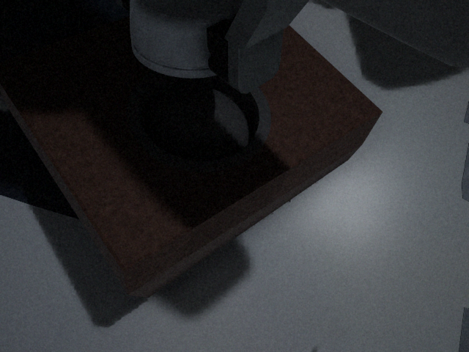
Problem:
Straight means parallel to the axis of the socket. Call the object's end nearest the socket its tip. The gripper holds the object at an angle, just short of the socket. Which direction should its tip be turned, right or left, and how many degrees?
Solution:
Left, 3 degrees
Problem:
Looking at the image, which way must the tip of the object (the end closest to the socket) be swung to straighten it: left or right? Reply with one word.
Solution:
left
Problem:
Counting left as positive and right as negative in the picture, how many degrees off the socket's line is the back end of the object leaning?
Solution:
3°
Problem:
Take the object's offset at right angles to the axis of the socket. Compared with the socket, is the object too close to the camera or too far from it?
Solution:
Too far
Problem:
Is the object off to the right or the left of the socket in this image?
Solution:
The left
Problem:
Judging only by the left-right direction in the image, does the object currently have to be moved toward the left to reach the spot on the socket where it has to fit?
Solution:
No
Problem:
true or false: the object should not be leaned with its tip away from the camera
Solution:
false
